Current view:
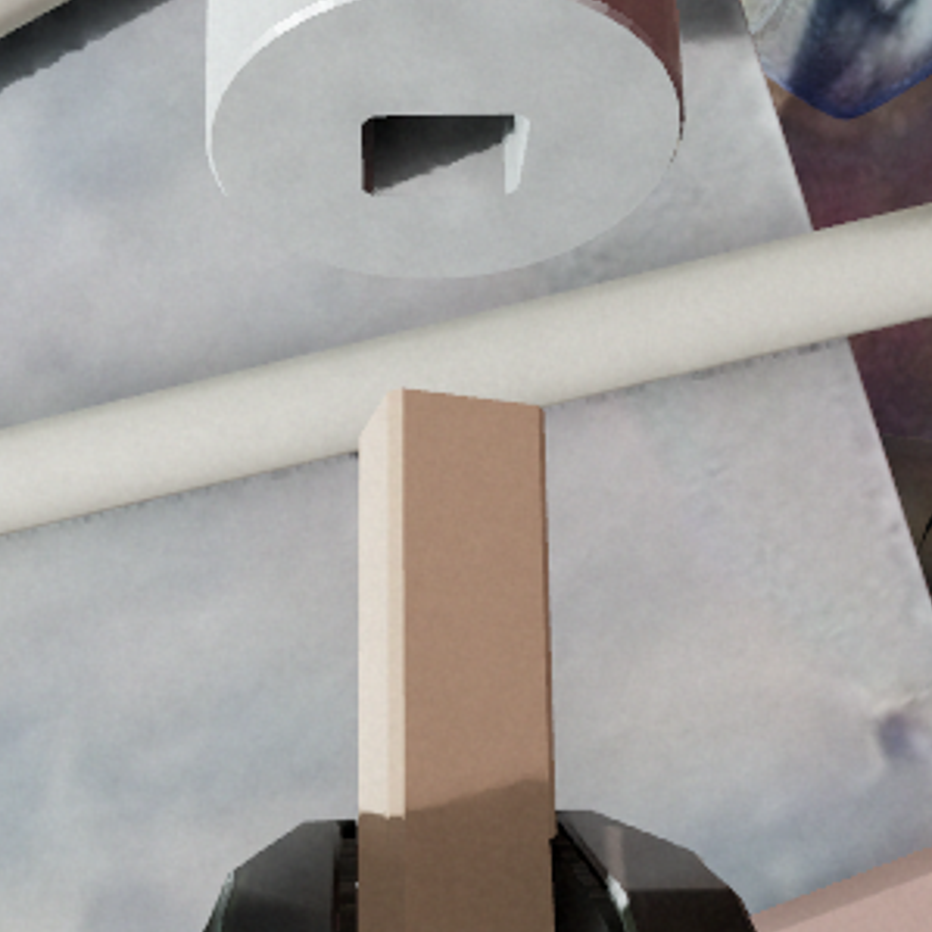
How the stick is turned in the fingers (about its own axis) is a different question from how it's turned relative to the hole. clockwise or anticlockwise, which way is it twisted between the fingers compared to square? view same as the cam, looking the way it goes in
clockwise
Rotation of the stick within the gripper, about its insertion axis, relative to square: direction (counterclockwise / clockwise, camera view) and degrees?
clockwise, 15°
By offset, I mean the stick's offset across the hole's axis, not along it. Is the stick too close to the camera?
Yes.
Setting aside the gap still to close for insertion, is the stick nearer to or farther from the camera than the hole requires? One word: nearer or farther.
nearer
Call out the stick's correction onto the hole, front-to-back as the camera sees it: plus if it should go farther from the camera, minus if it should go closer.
+4 mm
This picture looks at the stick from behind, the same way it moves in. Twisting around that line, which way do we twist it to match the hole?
Counterclockwise.
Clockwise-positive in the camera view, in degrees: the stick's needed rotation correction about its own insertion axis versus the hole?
-16°
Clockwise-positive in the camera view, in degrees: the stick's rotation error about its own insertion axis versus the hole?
16°
